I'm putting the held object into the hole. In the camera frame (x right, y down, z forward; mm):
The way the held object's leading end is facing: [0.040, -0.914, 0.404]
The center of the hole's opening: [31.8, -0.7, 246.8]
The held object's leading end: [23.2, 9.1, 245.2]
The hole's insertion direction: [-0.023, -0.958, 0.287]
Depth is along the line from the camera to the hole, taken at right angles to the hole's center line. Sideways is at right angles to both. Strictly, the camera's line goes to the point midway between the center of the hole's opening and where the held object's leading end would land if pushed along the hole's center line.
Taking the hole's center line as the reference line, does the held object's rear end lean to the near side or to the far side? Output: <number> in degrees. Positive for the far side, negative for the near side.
-8

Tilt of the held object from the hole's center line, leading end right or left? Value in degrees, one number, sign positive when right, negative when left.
+3

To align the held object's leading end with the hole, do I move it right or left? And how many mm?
9 mm right
